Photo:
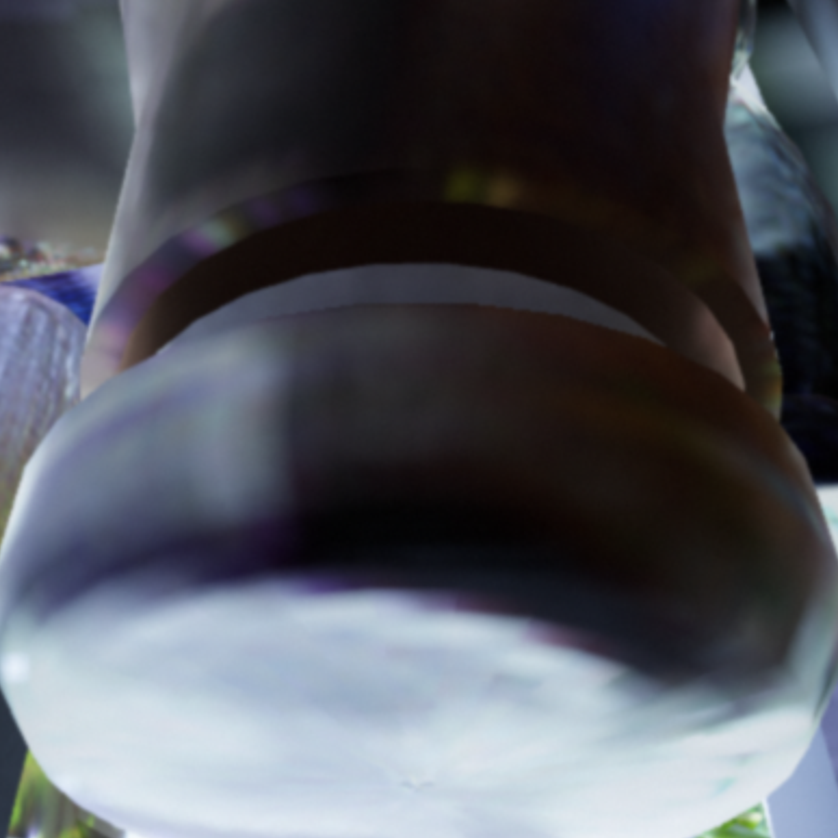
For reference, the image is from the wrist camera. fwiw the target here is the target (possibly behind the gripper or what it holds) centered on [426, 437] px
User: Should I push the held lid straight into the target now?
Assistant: Yes. It's lined up and straight, so guide it straight in.
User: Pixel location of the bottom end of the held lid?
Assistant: (412, 469)
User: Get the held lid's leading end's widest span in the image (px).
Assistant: 586 px
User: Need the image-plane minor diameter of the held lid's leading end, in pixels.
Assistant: 345 px
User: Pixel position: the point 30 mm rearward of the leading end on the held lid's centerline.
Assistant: (416, 741)
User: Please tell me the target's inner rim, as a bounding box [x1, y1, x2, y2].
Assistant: [117, 200, 743, 596]
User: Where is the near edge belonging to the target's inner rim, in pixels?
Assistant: (429, 198)
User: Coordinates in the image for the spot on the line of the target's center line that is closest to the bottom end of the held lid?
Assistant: (426, 465)
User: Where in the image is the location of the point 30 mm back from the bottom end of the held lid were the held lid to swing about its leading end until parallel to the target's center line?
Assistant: (408, 738)
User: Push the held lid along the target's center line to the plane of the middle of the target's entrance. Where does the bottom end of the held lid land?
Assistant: (412, 441)
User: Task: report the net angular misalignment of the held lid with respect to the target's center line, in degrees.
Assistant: 2 deg
